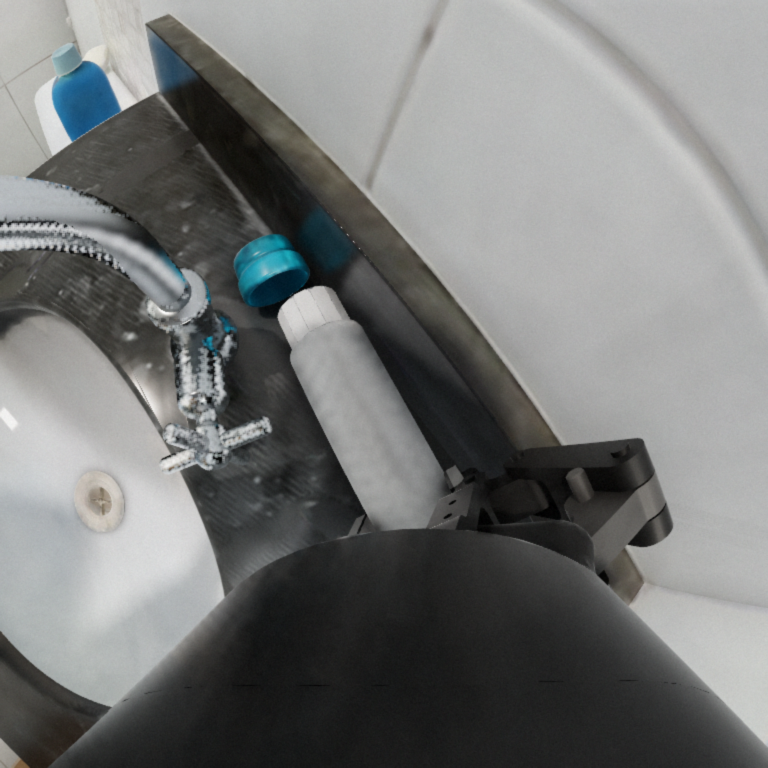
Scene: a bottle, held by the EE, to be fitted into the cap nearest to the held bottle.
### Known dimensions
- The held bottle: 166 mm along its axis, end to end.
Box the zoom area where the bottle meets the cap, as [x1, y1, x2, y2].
[140, 180, 490, 530]
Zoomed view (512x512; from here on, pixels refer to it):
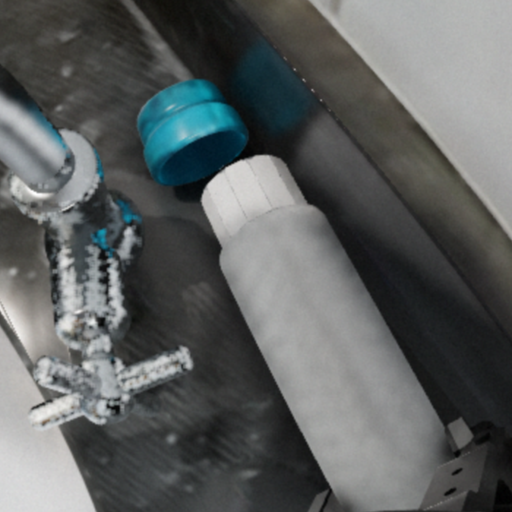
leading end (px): (243, 185)
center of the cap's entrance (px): (202, 158)
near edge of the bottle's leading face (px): (233, 162)
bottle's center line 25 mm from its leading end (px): (272, 241)
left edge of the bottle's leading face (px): (202, 206)
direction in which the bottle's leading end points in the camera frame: [-0.47, -0.85, 0.25]
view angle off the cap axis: 66.9°
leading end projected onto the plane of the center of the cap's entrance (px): (224, 147)
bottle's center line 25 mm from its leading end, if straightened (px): (274, 244)
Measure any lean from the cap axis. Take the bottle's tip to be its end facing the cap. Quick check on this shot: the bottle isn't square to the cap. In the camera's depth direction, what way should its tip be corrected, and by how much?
Toward the camera, 11.5°
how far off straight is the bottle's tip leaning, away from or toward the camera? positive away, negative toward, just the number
+11.5°
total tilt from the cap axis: 11.5°
